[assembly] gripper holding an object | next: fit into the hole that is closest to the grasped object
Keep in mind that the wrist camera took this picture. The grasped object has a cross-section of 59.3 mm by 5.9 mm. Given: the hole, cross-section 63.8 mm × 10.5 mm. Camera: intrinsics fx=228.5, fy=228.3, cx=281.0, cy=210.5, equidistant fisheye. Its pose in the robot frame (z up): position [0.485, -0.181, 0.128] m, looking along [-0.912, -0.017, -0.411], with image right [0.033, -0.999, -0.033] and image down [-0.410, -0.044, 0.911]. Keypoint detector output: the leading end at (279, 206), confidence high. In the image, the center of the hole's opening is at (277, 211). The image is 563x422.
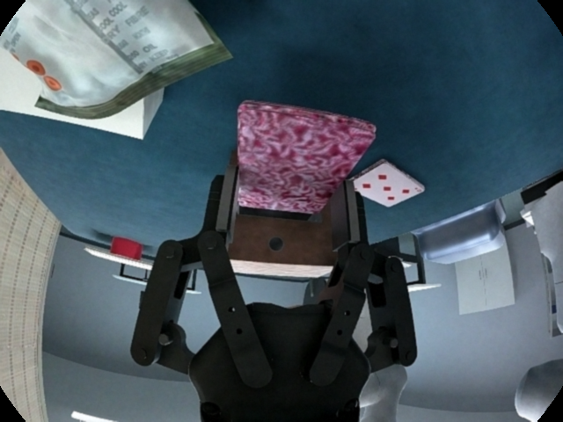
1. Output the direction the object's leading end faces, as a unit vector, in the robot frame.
[-0.99, 0.12, 0.00]
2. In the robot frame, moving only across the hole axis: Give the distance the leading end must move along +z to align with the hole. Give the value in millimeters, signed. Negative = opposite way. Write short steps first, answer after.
Move right ≈ 0.1 mm, along [-0.13, -0.95, 0.29]
Move to the far side ≈ 2.8 mm, along [-0.04, -0.28, -0.96]
z: 0.1 × 0.29 + 2.8 × -0.96 = -2.7 mm
Answer: -2.7
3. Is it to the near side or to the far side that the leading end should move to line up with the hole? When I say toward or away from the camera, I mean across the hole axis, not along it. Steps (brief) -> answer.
Leading end at (279, 206), hole at (277, 211)
Gap along the axis ≈ 15.0 mm
Pushed straight in, it lands at (276, 214)
Its miss has a component of 3.3 px to the near side
Scale that way ≈ 1.17 px/mm
Offset = 3.3 / 1.17 = 2.8 mm
Answer: far side
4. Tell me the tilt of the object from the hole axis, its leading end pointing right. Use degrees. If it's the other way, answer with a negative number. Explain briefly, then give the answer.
Leading end at (279, 206)
50 mm back along its center line: (293, 166)
If it were straight, that would be at (294, 166)
The difference has a component of 1.2 px left
At about 1.92 px/mm, that's 1.2 / 1.92 = 0.6 mm
Its rear end leans asin(0.6 / 50) = 1° that way, so its leading end points right
Answer: 1
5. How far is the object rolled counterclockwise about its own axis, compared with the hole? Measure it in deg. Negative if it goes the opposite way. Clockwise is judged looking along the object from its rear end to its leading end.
0
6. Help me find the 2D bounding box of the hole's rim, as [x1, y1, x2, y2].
[236, 202, 317, 221]
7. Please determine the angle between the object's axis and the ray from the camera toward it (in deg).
26°
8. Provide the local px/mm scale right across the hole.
1.3
